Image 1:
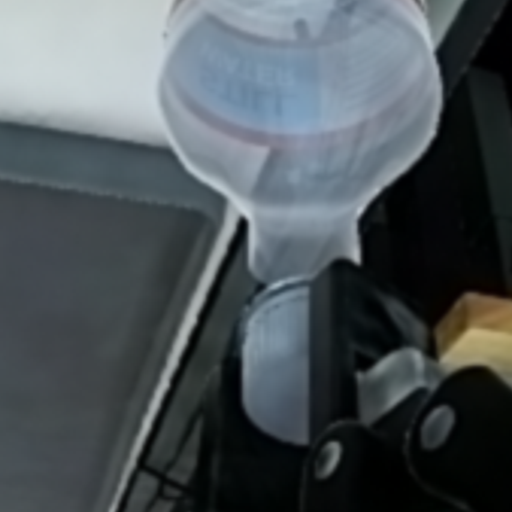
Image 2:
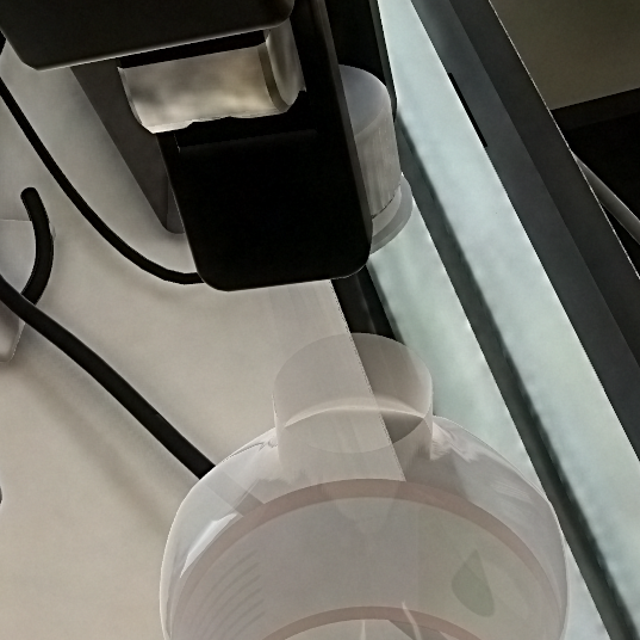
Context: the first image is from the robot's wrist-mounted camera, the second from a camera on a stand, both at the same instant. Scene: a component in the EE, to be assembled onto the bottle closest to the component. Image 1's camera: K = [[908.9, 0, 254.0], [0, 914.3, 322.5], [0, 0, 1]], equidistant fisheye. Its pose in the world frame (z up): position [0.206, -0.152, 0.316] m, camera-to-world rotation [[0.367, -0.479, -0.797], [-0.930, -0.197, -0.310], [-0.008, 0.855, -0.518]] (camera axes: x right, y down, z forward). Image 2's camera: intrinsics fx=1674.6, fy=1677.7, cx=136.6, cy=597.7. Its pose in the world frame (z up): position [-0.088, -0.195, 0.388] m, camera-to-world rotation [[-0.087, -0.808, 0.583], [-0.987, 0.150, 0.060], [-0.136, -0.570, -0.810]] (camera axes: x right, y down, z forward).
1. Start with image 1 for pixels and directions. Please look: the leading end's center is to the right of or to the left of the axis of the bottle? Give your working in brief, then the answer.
Leading end at [315, 330], bottle at [302, 214]
Gap along the axis ≈ 34.6 mm
Pushed straight on, it lands at [310, 180]
Its miss has a component of 8.5 px to the right
Scale that way ≈ 4.9 px/mm
Offset = 8.5 / 4.9 = 1.7 mm
Answer: right
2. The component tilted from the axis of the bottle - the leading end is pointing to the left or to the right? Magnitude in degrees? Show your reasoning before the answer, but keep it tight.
Leading end at [315, 330]
10 mm back along its center line: [317, 372]
If it were straight, that would be at [316, 380]
The difference has a component of 0.8 px to the right
At about 5.84 px/mm, that's 0.8 / 5.84 = 0.1 mm
Its tail end leans asin(0.1 / 10) = 1° that way, so its leading end points to the left
Answer: left, 1°
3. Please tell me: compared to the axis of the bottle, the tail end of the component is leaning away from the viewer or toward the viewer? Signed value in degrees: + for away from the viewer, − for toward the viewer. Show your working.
If it were straight, the component would be seen about 59° from end-on
It's seen about 46° from end-on
Its tail end leans 59 - 46 = 13° toward the viewer, so its leading end points away from the viewer
Answer: -13
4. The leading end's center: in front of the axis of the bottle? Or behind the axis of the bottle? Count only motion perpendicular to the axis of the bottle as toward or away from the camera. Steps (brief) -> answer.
Image 1: leading end at [315, 330], bottle at [302, 214]
Image 2: leading end at [309, 221], bottle at [354, 447]
Let g be the gap along the axis, d the offset away from image 1's camera, and s the offset to the right in image 1
s ≈ 1.7 mm
In image 1 it looks 20.4 mm out along the axis: 0.79 g + 0.61 d = 20.4
In image 2 it looks 30.1 mm out along the axis: 0.64 g - 0.65 d + 0.41 s = 30.1
Solving: g = 34.5 mm, d = -11.3 mm
Answer: in front
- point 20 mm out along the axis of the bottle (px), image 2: [350, 352]
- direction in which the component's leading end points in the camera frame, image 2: [0.24, 0.72, 0.66]
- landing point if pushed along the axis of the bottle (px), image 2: [321, 395]
